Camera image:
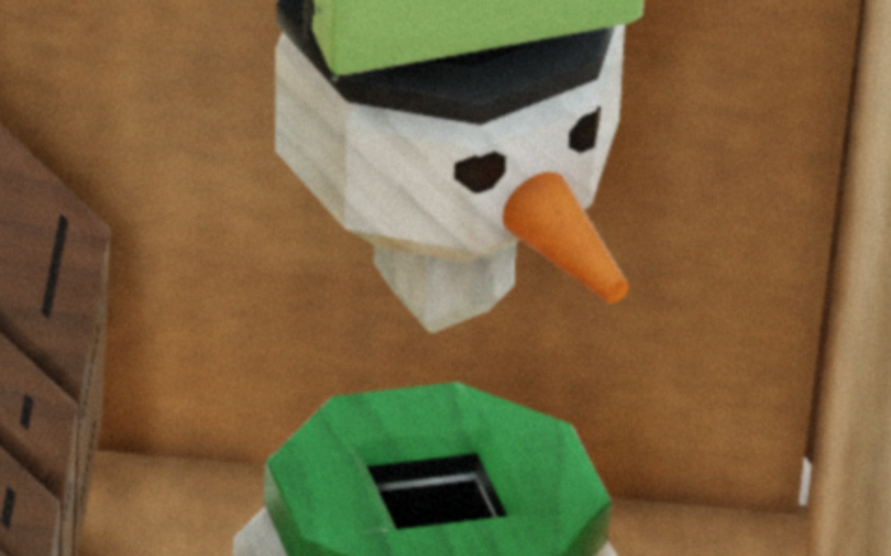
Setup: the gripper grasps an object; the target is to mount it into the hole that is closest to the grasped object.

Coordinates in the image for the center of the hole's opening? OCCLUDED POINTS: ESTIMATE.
(438, 478)
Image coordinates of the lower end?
(442, 302)
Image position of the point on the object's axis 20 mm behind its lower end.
(448, 104)
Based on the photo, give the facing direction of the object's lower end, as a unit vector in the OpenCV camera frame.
[-0.04, 0.72, 0.69]
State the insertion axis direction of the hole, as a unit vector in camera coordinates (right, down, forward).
[-0.08, 0.81, 0.58]
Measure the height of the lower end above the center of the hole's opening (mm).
14.6 mm
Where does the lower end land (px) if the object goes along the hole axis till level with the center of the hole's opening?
(430, 457)
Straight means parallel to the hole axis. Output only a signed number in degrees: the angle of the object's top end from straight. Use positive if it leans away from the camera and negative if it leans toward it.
-9
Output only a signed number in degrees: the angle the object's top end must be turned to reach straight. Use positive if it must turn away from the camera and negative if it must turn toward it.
9
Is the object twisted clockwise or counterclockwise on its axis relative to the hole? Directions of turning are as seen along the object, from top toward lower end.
Counterclockwise
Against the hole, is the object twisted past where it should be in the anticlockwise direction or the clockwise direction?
anticlockwise
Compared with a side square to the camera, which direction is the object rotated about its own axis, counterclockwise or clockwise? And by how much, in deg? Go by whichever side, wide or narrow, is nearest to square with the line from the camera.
Counterclockwise, 33 deg
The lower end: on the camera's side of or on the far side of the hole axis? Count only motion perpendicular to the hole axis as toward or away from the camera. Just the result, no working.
Far side
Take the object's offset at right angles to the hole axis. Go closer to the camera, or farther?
Closer.
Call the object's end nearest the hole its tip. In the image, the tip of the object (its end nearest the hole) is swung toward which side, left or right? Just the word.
right
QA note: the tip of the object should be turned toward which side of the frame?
Left
